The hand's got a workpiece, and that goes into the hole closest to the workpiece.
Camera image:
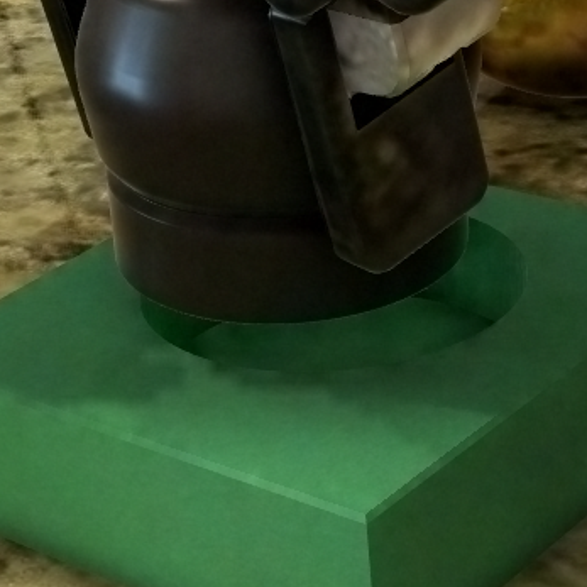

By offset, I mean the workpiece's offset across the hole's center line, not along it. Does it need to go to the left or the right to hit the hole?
right
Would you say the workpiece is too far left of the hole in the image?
Yes
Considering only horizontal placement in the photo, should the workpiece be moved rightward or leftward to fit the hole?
It should be moved rightward.
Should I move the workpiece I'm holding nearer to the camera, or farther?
I should move it farther.
